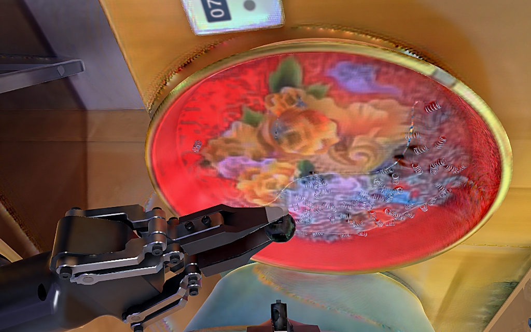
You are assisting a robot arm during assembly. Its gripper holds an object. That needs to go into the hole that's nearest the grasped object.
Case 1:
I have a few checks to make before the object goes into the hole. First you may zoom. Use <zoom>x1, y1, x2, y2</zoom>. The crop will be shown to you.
<zoom>220, 192, 360, 332</zoom>
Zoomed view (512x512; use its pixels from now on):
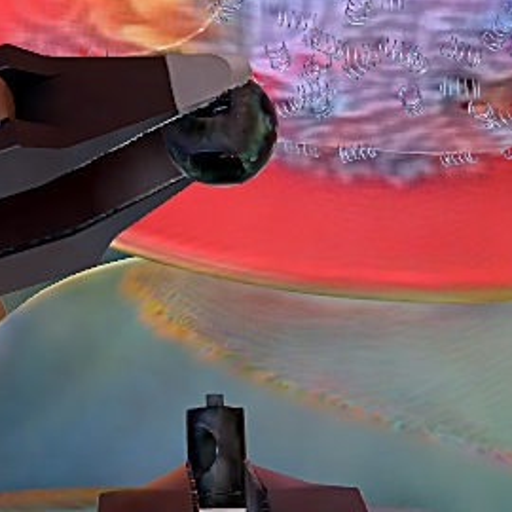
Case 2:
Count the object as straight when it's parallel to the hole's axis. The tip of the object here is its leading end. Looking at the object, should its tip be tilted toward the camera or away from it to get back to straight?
away
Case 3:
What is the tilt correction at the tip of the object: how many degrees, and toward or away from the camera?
14° away from the camera
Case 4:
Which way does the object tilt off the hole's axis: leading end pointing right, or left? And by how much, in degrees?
left, 9°
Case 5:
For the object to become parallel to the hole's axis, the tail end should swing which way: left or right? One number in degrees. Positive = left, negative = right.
9
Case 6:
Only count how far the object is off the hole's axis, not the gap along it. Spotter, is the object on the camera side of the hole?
No
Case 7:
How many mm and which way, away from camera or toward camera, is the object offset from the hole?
2.1 mm away from the camera.
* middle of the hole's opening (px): [216, 166]
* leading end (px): [214, 394]
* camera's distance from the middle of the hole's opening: 24.7 cm
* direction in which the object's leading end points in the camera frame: [-0.03, -0.90, 0.43]
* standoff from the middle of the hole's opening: 35.2 mm
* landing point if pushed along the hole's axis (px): [238, 176]
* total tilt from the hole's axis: 17°
